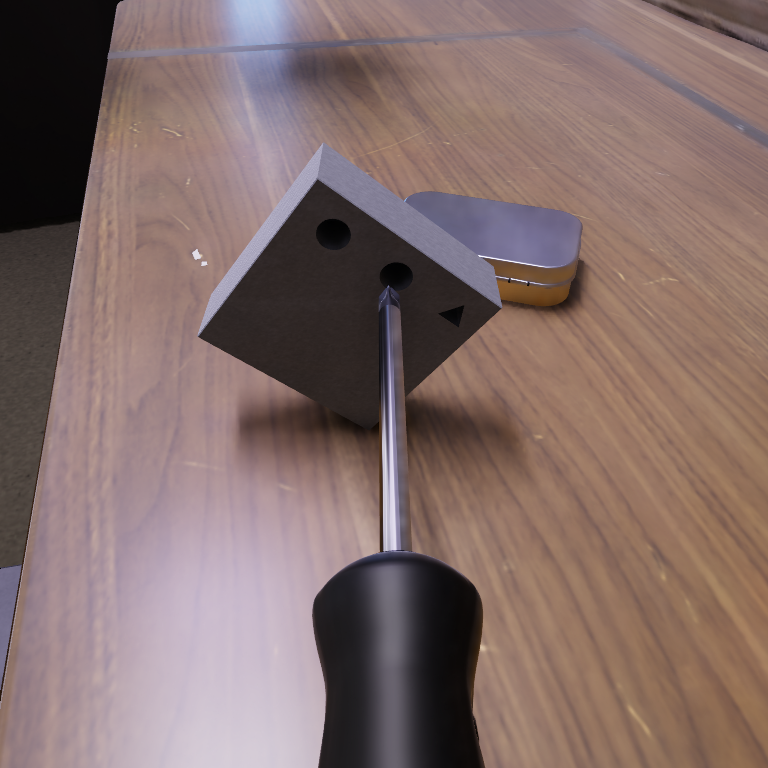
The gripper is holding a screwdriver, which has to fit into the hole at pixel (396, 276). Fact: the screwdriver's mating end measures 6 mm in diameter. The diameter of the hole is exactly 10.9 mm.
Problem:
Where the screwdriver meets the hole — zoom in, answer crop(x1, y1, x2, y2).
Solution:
crop(300, 130, 540, 370)
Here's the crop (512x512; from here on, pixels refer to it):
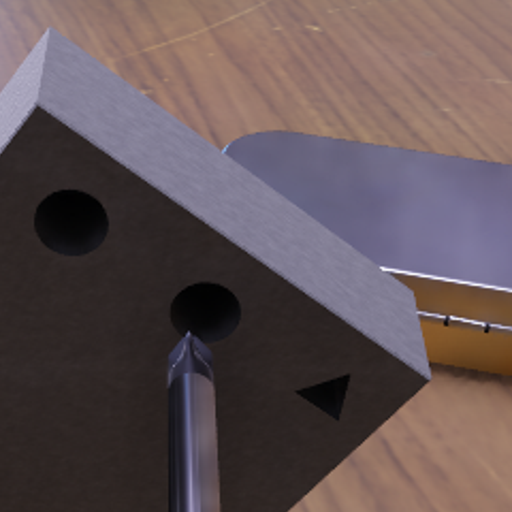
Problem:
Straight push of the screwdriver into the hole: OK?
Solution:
No. Tilt the screwdriver's tail end 3.5° further from the camera, pivoting on its leading end. Shift the screwdriver 2.3 mm to the right and 11.5 mm further from the camera. Then guide it straight in.
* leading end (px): (189, 337)
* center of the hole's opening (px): (205, 313)
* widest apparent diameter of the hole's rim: 72 px
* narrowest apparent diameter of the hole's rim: 60 px
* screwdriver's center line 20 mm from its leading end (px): (191, 418)
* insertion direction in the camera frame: [0.00, -0.66, 0.75]
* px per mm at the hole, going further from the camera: 5.6
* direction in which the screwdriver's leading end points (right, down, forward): [-0.01, -0.61, 0.79]
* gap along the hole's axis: 23.9 mm
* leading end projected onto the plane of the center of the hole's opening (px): (189, 247)
